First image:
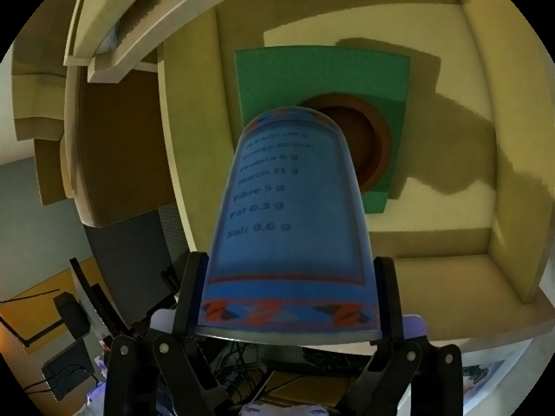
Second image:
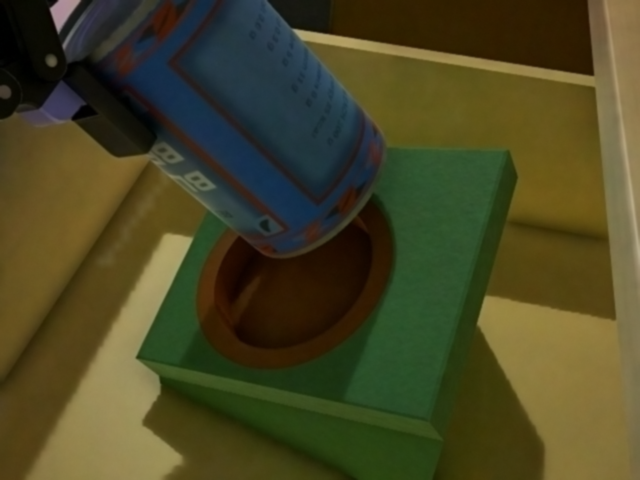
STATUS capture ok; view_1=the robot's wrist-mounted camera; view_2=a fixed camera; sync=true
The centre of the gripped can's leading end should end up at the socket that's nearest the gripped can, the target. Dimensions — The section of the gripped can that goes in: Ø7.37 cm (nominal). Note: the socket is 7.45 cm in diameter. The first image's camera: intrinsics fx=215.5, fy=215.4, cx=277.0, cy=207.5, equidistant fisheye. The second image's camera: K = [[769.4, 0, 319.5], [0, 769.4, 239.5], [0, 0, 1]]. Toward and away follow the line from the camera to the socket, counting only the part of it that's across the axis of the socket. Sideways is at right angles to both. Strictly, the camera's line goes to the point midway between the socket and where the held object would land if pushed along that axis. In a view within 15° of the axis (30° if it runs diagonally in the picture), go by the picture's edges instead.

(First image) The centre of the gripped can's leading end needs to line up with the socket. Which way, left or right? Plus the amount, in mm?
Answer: 30.4 mm right

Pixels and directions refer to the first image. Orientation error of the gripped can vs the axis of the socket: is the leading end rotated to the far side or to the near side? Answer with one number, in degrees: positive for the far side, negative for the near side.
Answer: -16

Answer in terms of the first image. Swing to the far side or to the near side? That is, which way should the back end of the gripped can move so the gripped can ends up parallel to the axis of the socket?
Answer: Near side

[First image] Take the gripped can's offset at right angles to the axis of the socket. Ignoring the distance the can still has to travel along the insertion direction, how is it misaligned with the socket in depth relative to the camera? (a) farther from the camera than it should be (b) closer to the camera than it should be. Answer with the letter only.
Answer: b

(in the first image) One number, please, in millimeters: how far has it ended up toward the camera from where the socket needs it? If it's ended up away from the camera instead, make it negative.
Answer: +15.0 mm
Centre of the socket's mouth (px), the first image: [336, 154]
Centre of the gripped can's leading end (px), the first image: [292, 154]
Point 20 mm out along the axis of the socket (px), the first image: [341, 165]
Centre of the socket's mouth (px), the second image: [290, 269]
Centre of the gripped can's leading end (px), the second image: [316, 187]
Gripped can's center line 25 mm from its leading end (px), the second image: [279, 151]
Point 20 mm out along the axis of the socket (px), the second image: [270, 245]
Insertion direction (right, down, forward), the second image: [0.39, 0.54, 0.75]
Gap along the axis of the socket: 15.4 mm
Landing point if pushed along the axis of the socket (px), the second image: [329, 207]
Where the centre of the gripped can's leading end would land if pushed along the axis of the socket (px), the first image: [292, 145]
